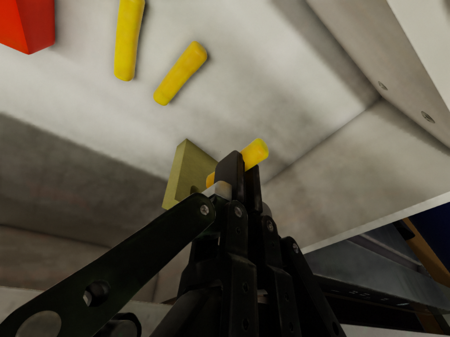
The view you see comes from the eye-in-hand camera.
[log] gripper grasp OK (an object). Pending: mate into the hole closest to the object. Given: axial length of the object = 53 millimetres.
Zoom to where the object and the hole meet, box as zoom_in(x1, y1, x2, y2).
zoom_in(160, 130, 280, 250)
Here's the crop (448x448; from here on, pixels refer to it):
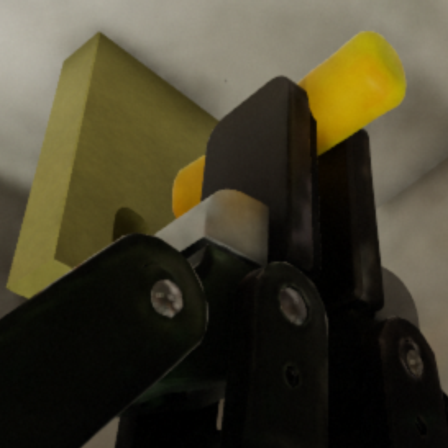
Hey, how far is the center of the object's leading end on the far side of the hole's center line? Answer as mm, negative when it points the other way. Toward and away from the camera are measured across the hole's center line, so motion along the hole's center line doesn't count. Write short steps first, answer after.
Leading end at (184, 207), hole at (132, 240)
Gap along the axis ≈ 23.9 mm
Pushed straight in, it lands at (107, 254)
Its miss has a component of 28.9 px closer to the camera
Scale that way ≈ 3.05 px/mm
Offset = 28.9 / 3.05 = 9.5 mm
Final answer: -9.5
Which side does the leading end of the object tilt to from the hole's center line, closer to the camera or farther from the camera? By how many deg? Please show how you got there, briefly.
Leading end at (184, 207)
50 mm back along its center line: (377, 70)
If it were straight, that would be at (394, 80)
The difference has a component of 7.5 px closer to the camera
At about 1.74 px/mm, that's 7.5 / 1.74 = 4.3 mm
Its tail end leans asin(4.3 / 50) = 5° that way, so its leading end points farther from the camera
Final answer: 5° farther
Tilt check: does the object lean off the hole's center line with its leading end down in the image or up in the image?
Down
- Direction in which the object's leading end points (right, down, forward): [-0.67, 0.50, 0.55]
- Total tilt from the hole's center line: 6°
